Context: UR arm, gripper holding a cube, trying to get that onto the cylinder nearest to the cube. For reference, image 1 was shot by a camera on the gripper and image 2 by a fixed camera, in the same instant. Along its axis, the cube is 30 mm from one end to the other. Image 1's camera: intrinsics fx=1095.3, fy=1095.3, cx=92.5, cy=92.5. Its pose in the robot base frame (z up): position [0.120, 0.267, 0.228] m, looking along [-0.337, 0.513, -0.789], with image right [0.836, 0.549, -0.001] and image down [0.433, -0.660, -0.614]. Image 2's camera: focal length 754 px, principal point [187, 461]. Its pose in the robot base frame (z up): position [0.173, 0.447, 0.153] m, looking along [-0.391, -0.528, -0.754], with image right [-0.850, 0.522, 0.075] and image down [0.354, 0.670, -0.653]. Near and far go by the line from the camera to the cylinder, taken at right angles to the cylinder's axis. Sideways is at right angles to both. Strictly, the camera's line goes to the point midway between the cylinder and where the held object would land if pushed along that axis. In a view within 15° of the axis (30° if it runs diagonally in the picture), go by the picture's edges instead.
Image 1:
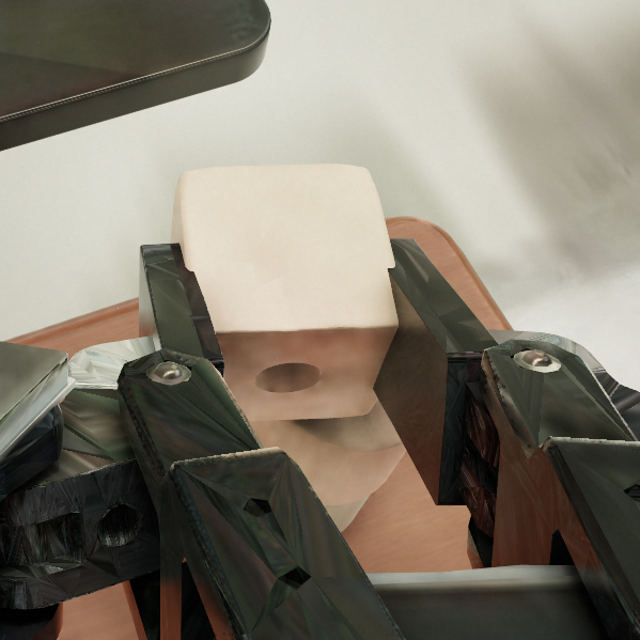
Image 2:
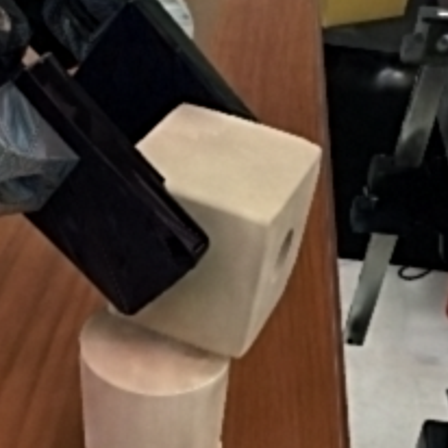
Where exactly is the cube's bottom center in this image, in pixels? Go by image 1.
[263, 340]
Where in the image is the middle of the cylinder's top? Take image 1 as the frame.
[350, 362]
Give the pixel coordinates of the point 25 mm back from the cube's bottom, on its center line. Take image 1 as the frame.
[284, 260]
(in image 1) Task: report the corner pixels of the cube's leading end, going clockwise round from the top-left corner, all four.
[167, 269], [339, 264], [370, 418], [180, 424]
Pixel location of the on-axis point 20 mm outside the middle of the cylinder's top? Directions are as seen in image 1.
[375, 306]
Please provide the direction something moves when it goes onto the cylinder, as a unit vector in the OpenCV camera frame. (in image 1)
[0.00, 0.61, 0.79]
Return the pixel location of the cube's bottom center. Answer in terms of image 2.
[201, 297]
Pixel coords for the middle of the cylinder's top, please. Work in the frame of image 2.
[156, 340]
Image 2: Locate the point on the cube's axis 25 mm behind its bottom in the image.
[219, 181]
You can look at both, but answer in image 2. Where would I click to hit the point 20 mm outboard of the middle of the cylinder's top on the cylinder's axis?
[161, 249]
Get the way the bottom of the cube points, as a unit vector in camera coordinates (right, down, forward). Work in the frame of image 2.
[-0.11, 0.64, 0.76]
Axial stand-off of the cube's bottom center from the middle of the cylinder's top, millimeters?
2.1 mm
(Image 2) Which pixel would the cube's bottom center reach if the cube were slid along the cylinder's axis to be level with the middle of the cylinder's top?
[200, 305]
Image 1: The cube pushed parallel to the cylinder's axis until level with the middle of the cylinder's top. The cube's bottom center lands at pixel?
[262, 345]
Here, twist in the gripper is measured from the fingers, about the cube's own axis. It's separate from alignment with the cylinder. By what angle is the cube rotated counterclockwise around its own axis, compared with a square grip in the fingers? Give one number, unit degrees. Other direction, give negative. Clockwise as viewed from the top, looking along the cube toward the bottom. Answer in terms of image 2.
-0.4
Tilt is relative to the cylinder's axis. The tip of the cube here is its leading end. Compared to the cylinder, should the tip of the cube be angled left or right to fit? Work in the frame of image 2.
Right.
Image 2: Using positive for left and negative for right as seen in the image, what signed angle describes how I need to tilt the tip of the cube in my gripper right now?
-2.1°
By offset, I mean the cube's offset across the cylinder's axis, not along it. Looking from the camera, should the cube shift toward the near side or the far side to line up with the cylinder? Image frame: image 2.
Near side
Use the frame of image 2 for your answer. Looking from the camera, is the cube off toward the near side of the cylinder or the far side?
Far side
